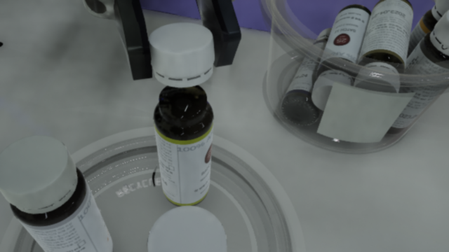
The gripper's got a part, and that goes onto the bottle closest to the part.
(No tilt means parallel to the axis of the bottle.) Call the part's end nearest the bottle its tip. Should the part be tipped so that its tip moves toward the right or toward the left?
Its tip should move toward the left.
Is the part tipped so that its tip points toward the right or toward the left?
Its tip points toward the right.
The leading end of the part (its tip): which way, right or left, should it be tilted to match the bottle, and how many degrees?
Left, 2.9°
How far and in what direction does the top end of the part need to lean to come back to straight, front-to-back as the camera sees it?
10.0° toward the camera
